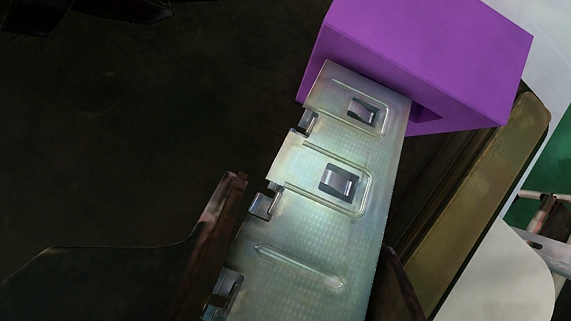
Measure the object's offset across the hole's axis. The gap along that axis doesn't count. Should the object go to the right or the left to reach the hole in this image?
The right
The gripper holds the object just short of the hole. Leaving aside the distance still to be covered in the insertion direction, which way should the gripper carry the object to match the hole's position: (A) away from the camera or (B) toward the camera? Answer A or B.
A
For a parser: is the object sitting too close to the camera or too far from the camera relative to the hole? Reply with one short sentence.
It is too close to the camera.
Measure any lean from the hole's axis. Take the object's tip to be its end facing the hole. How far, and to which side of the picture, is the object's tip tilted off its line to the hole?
3° to the left
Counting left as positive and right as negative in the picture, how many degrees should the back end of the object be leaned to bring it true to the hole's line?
3°
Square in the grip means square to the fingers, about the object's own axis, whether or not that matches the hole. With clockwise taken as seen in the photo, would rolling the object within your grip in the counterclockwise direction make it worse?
Yes
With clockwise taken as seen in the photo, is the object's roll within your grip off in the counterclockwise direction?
Yes
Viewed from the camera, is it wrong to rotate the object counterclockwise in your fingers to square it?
Yes
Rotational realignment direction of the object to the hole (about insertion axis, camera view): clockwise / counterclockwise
clockwise
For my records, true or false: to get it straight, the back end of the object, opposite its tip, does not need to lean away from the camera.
False
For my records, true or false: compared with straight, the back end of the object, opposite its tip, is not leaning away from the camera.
True
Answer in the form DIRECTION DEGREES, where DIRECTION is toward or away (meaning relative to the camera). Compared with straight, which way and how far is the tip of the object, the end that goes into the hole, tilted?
away 18
